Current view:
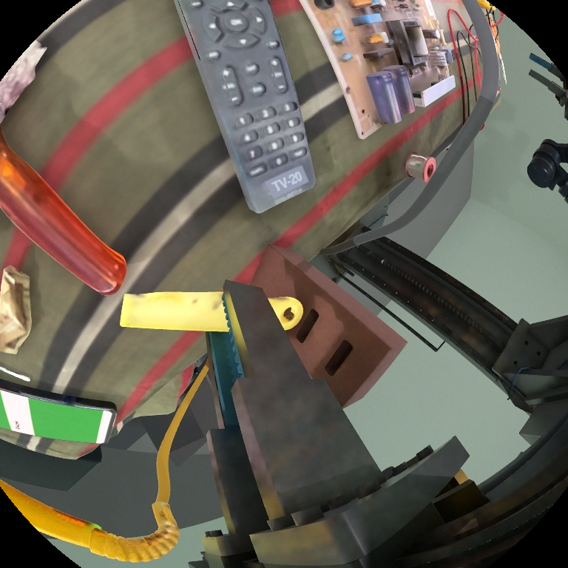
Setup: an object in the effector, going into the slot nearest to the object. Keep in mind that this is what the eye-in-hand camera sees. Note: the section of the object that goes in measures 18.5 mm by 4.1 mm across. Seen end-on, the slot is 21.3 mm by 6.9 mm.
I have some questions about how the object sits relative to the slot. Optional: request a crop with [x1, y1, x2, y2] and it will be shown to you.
[190, 220, 380, 410]
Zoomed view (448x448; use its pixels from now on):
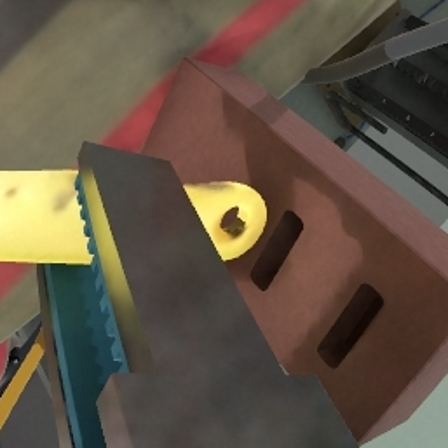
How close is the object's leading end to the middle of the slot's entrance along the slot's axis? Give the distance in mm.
4.9 mm
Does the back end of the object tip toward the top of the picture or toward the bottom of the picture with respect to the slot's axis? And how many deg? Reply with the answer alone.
Down, 0.5°
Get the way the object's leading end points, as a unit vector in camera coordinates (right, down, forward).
[0.78, 0.08, 0.62]
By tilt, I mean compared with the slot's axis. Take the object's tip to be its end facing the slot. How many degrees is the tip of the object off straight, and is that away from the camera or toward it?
4.6°, toward the camera
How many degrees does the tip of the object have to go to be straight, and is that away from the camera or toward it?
4.6°, away from the camera
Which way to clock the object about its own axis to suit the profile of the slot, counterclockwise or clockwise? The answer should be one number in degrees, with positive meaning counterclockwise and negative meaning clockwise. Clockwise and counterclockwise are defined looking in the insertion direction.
-9.5
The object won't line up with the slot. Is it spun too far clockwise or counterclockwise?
It's spun 9.5° too far counterclockwise.
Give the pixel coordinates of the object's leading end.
(261, 223)
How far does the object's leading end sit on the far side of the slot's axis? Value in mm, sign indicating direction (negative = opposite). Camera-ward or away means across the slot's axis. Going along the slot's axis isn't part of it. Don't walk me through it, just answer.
0.2
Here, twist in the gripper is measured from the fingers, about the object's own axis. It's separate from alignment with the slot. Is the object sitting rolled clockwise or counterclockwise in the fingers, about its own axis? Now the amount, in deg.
Counterclockwise, 13.1°
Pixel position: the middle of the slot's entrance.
(275, 251)
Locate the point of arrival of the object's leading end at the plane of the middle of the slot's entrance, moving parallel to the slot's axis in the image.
(275, 223)
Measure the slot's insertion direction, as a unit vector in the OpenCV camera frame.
[0.73, 0.10, 0.68]
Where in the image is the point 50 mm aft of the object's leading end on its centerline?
(55, 220)
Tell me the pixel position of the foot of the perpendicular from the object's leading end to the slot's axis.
(261, 252)
